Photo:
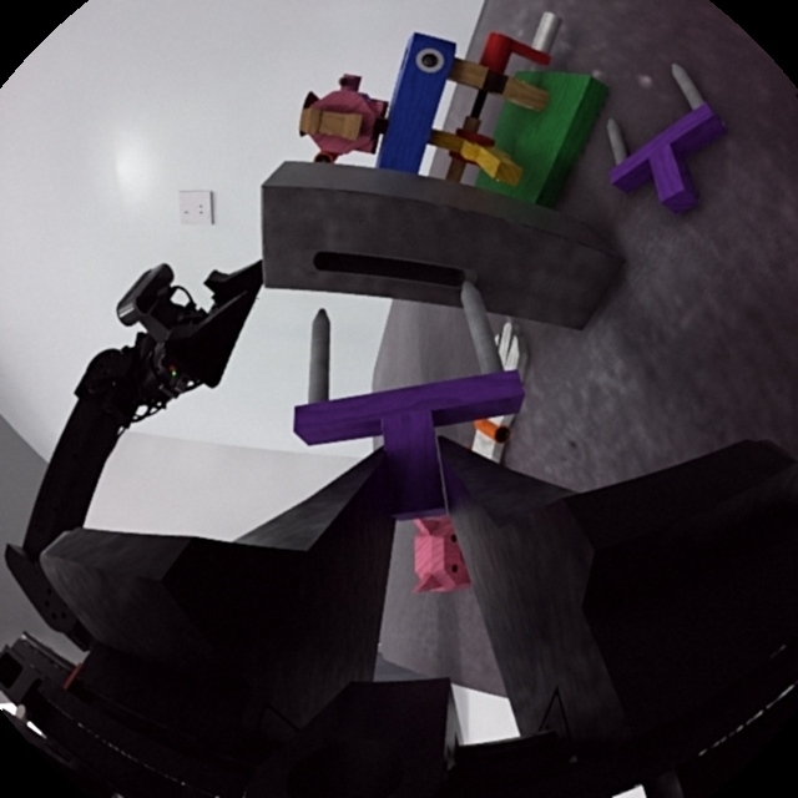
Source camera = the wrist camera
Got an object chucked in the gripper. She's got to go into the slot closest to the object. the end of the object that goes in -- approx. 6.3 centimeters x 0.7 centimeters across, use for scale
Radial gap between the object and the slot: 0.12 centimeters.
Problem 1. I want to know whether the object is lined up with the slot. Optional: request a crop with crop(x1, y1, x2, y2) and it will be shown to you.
crop(270, 180, 680, 590)
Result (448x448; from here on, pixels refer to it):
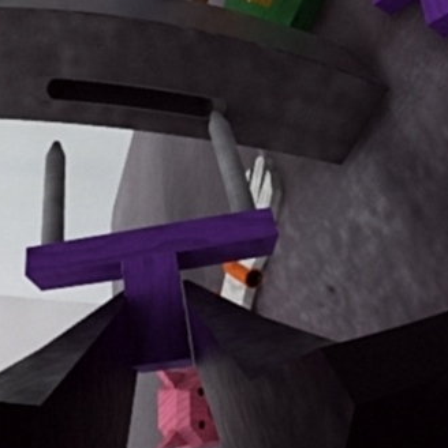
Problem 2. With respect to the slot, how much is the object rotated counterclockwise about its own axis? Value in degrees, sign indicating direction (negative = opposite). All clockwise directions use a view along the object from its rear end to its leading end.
21
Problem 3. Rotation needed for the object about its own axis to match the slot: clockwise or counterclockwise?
clockwise
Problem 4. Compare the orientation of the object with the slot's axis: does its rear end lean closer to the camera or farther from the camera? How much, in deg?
9 degrees farther
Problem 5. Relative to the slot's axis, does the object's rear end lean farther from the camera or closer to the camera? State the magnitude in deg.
9 degrees farther
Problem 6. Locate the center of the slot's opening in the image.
x=132, y=96
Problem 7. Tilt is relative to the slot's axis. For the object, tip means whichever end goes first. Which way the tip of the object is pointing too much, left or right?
It points too much to the left.
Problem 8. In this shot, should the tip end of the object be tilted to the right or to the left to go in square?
It should be tilted to the right.
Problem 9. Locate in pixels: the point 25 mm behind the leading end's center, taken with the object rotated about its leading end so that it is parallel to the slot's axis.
x=138, y=174
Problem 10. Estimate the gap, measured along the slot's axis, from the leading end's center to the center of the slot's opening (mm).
19.2
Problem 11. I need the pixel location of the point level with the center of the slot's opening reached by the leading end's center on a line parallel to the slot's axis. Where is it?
x=132, y=98
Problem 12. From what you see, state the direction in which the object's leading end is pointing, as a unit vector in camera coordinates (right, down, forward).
[-0.10, -0.87, 0.48]
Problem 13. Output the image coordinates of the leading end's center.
x=134, y=126
